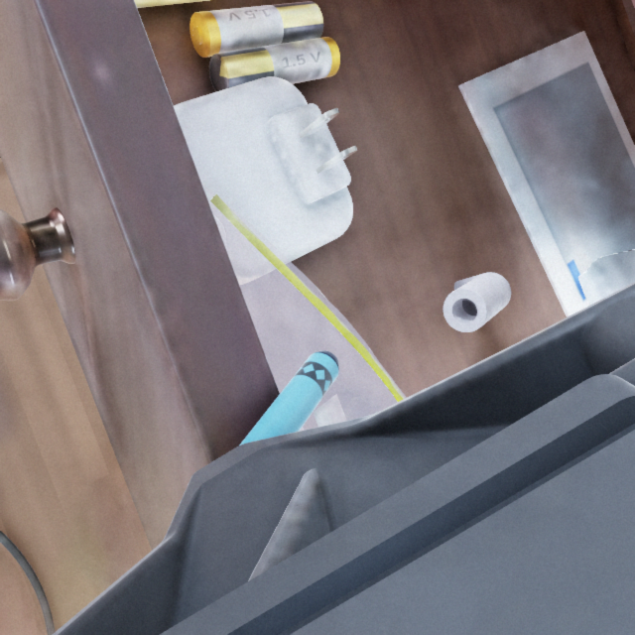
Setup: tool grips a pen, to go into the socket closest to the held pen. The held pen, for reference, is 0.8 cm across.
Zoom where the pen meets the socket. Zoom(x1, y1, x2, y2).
zoom(250, 160, 590, 500)
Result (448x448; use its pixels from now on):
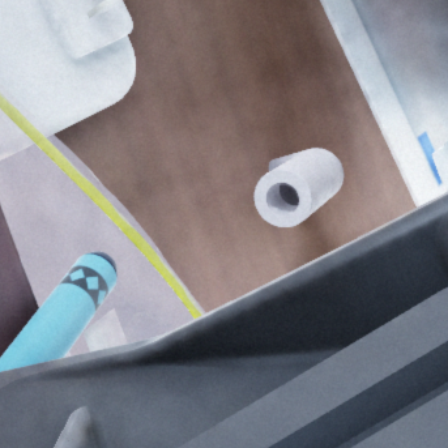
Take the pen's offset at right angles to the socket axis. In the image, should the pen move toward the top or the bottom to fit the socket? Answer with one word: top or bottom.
bottom
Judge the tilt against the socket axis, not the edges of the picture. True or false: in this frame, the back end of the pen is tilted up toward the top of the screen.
False
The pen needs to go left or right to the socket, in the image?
Right
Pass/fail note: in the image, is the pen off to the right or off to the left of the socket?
Off to the left
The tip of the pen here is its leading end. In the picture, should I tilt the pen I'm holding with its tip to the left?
No
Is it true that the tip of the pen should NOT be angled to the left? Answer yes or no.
yes
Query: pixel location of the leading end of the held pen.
(103, 262)
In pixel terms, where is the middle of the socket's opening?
(282, 198)
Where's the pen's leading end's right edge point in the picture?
(120, 265)
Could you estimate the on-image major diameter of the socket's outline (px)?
34 px
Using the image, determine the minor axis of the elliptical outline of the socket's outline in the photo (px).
32 px
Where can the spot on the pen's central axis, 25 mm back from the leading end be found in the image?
(34, 354)
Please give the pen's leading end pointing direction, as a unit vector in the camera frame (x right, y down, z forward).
[0.44, -0.53, 0.73]
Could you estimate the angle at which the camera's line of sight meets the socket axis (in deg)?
21.2°
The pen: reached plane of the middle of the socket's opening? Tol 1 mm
No
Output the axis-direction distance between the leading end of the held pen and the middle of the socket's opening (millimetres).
88.6 mm
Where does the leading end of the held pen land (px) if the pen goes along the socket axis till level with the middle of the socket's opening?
(262, 170)
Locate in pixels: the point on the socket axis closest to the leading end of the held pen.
(132, 306)
